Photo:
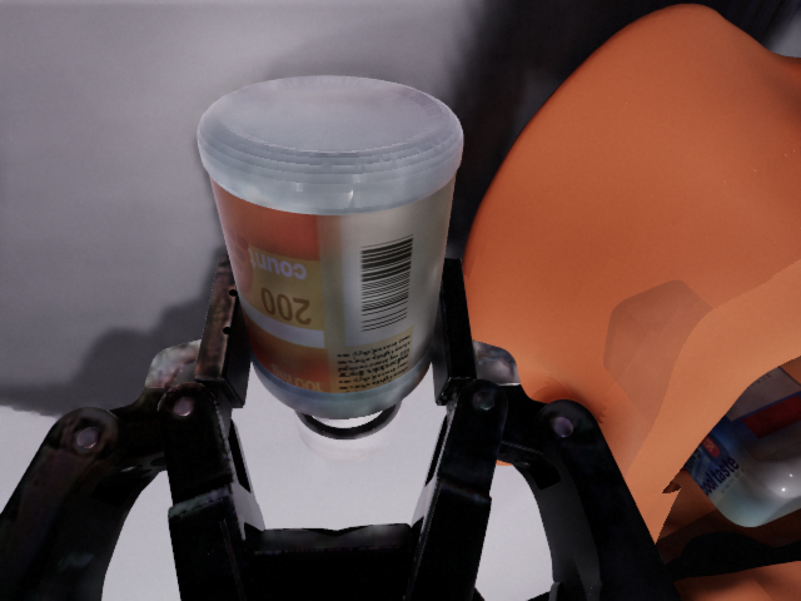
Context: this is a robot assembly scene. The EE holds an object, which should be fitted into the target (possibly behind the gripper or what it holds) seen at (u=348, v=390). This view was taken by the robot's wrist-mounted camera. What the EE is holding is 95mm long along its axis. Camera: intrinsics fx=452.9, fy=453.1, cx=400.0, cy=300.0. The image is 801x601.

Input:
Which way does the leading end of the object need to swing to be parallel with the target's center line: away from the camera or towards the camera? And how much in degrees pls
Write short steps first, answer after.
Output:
Leading end at x=346, y=389
50 mm back along its center line: x=341, y=275
If it were straight, that would be at x=343, y=277
The difference has a component of 2.2 px away from the camera
At about 2.31 px/mm, that's 2.2 / 2.31 = 1.0 mm
Its back end leans asin(1.0 / 50) = 1° that way, so its leading end points towards the camera
Answer: Away, 1 degree
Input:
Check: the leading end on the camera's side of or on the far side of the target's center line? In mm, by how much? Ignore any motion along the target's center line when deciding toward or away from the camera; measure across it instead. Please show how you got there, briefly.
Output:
Leading end at x=346, y=389, target at x=348, y=390
Gap along the axis ≈ 3.6 mm
Pushed straight in, it lands at x=346, y=395
Its miss has a component of 4.9 px towards the camera
Scale that way ≈ 2.32 px/mm
Offset = 4.9 / 2.32 = 2.1 mm
Answer: Camera's side, 2.1 mm
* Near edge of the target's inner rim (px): x=349, y=435
